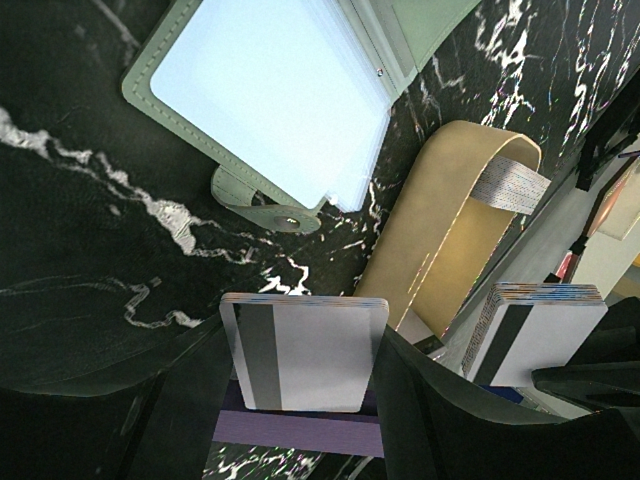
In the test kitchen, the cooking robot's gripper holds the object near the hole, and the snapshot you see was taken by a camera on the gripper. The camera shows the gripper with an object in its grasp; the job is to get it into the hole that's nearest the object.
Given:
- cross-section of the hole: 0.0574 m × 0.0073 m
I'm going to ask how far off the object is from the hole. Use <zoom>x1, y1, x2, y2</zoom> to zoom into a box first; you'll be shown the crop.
<zoom>170, 180, 470, 480</zoom>
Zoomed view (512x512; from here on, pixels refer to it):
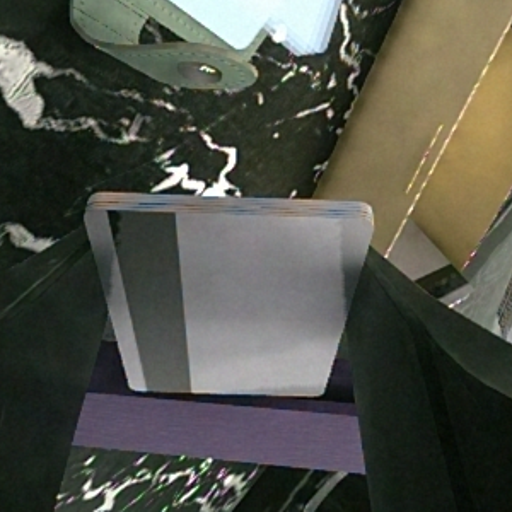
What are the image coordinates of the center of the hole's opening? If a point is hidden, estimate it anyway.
(272, 383)
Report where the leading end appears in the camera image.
(227, 386)
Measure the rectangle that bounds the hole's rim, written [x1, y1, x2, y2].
[172, 363, 373, 405]
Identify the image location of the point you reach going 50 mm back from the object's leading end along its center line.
(228, 300)
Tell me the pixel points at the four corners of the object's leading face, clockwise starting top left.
(135, 376), (319, 382), (320, 396), (132, 390)
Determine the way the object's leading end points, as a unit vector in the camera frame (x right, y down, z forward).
[-0.04, 0.72, 0.69]
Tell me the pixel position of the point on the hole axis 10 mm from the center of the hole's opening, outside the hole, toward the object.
(271, 367)
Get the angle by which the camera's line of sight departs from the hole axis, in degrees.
24°
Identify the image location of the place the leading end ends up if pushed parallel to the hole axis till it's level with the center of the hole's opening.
(228, 391)
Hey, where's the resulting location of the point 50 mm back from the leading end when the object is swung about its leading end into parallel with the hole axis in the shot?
(210, 288)
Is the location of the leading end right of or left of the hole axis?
left
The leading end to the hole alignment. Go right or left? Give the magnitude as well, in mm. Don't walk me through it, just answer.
right, 12.8 mm
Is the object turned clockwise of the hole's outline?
No.
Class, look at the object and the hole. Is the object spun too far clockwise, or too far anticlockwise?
anticlockwise
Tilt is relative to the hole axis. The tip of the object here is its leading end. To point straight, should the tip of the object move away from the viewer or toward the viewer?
toward
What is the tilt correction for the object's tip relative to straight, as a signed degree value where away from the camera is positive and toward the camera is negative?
-4°
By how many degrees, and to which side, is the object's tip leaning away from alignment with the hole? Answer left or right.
4 degrees, left
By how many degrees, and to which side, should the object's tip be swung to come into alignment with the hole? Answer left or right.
4 degrees, right
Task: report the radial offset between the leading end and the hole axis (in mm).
12.8 mm
